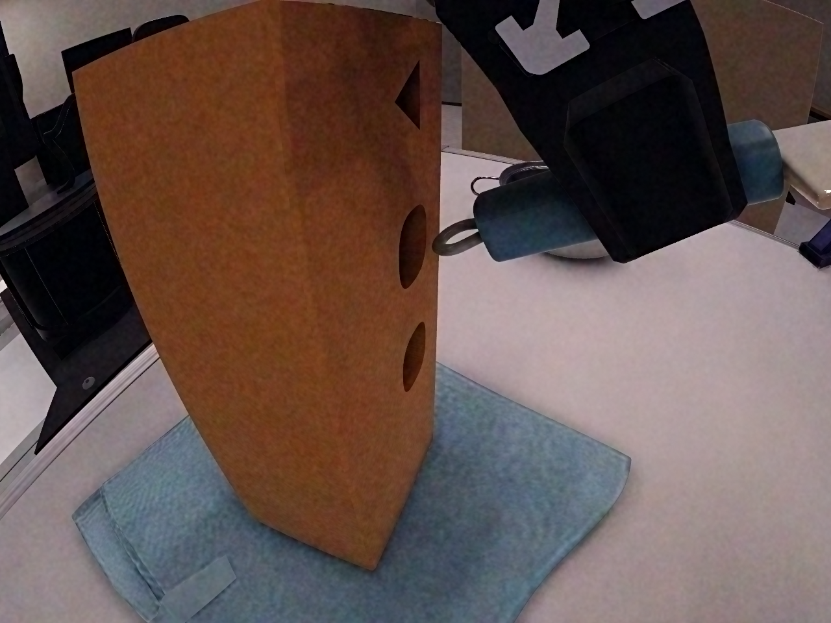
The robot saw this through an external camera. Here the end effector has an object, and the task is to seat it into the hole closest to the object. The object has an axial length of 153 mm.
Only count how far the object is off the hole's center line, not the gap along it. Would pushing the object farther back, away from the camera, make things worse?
Yes

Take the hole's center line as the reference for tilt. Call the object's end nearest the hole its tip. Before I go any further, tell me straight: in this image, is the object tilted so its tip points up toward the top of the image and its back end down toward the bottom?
No

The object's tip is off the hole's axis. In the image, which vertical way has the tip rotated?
Down

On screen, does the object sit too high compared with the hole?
Yes

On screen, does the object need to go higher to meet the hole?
No

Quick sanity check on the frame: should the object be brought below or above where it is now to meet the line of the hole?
Below

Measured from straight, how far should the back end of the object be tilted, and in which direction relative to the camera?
13.9°, away from the camera

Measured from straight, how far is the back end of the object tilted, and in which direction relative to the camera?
13.9°, toward the camera
